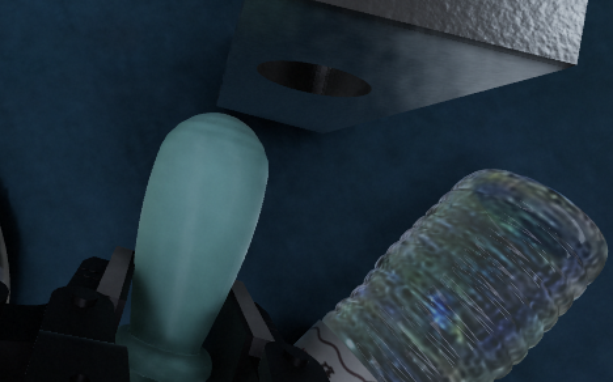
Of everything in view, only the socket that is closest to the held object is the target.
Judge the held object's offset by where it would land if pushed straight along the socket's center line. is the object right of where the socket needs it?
no
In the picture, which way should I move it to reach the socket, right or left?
right
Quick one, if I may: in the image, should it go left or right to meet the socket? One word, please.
right
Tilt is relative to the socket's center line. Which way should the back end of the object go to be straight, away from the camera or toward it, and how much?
Away from the camera, 9 degrees.
